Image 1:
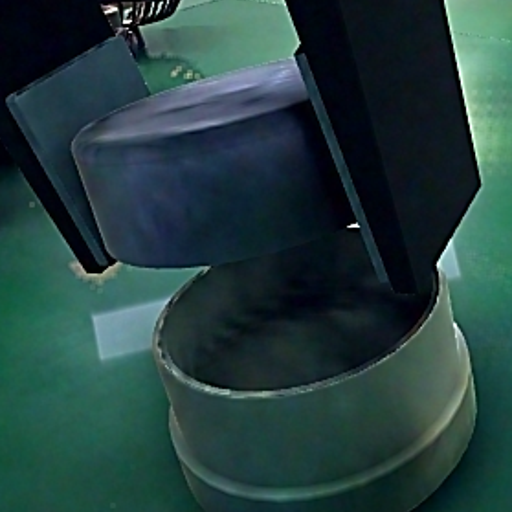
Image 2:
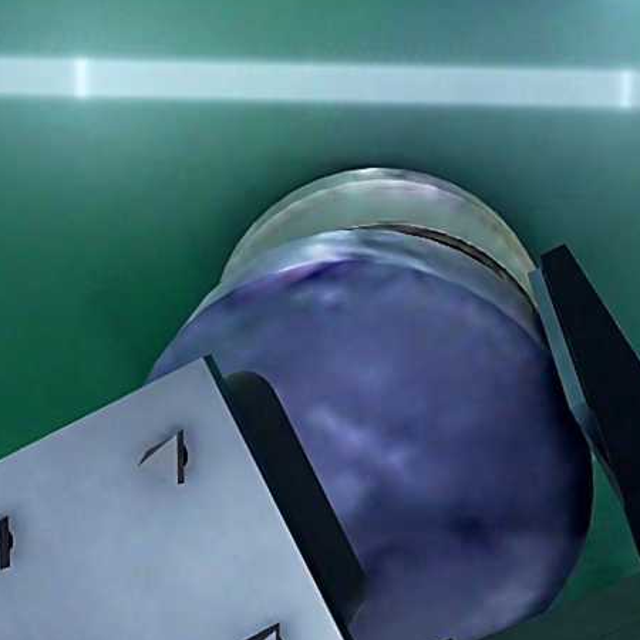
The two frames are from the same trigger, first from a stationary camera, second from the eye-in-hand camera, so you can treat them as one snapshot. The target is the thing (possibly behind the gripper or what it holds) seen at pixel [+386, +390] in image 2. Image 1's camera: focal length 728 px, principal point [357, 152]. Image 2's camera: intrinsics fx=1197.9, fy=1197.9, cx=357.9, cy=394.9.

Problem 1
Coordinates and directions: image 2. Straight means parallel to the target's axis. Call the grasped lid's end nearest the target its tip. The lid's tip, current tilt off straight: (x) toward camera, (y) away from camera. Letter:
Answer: y

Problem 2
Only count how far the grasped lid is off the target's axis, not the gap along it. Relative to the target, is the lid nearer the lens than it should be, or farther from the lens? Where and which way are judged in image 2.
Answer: Nearer

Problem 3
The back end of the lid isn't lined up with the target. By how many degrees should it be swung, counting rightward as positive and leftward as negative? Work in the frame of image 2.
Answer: +6.0°

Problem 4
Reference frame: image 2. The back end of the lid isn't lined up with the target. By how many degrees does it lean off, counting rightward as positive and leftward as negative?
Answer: -6.0°

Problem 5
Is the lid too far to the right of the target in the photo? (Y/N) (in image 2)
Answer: N

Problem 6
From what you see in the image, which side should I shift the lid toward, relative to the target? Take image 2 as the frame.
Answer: The right

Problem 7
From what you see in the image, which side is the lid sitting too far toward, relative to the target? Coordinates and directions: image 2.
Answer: The left
